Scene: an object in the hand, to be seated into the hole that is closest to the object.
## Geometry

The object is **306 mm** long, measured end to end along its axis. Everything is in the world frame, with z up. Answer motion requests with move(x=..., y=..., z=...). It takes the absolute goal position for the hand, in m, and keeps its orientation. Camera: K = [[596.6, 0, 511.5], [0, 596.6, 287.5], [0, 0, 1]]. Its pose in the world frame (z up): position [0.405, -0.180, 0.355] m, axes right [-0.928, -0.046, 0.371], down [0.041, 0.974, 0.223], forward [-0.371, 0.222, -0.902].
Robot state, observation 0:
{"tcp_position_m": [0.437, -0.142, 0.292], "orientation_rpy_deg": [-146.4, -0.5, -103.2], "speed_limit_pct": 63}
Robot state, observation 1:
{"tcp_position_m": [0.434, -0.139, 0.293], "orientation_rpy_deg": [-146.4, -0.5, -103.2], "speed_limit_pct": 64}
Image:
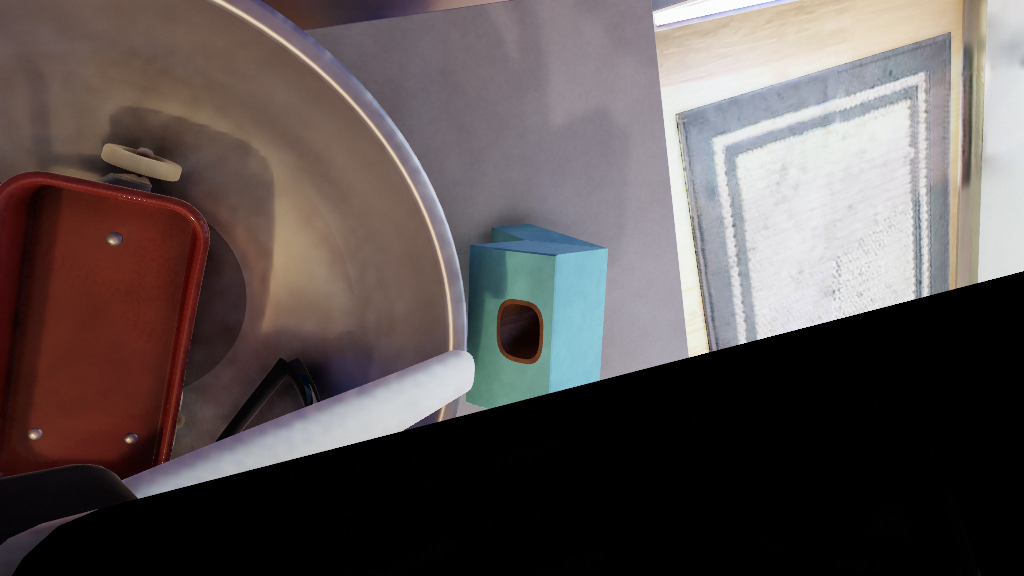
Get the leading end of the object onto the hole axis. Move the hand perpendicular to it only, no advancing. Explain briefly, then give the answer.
Now at [0.434, -0.139, 0.293]
Move by [0.001, -0.005, -0.003]
x: 0.434 + 0.001 = 0.435
y: -0.139 - 0.005 = -0.144
z: 0.293 - 0.003 = 0.290
So: move(x=0.435, y=-0.144, z=0.290)

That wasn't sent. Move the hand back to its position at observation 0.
move(x=0.437, y=-0.142, z=0.292)

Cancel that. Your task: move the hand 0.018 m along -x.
move(x=0.416, y=-0.139, z=0.293)
